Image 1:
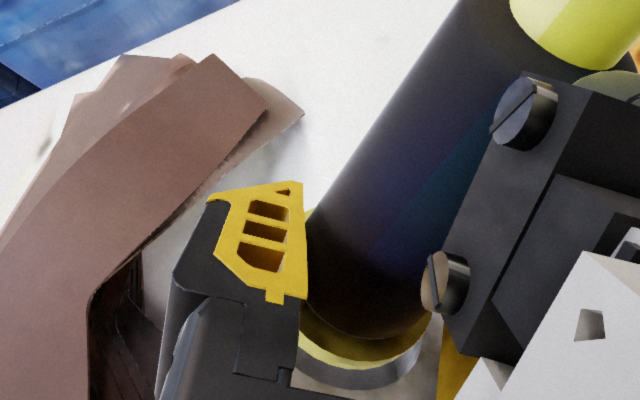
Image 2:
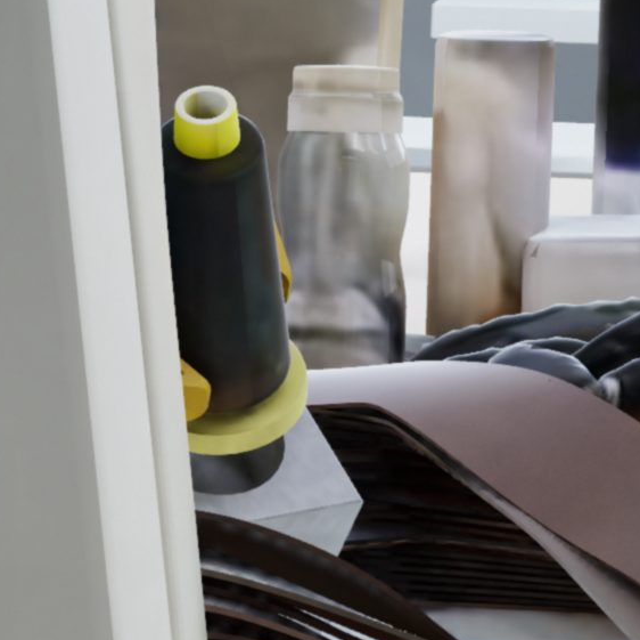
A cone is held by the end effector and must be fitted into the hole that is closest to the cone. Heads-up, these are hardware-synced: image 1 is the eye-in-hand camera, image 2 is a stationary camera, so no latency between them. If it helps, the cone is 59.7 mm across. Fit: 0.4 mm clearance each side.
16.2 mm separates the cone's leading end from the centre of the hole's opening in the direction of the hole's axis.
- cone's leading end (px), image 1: [348, 285]
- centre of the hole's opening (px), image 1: [344, 317]
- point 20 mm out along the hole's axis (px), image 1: [357, 281]
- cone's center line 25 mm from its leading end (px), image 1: [374, 254]
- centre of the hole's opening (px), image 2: [200, 427]
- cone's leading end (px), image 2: [220, 394]
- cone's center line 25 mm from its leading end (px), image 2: [217, 340]
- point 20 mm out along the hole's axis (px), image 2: [217, 389]
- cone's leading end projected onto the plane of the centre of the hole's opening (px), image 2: [206, 425]
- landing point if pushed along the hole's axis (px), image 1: [338, 313]
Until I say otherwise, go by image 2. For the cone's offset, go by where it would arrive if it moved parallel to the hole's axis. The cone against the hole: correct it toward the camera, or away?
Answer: toward the camera
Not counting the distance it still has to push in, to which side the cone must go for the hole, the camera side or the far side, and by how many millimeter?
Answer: To the camera side, 2 mm.
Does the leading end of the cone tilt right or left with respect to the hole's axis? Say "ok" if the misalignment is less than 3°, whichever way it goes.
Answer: right
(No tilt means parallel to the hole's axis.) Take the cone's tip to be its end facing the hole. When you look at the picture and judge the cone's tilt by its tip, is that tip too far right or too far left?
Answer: The tip is too far right.
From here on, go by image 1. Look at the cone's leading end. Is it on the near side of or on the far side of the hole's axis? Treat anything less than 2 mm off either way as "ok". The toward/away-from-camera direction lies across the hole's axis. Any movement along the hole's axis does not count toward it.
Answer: ok
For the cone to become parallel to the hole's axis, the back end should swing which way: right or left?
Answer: left
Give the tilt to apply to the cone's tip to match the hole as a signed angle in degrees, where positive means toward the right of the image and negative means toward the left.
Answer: +11°
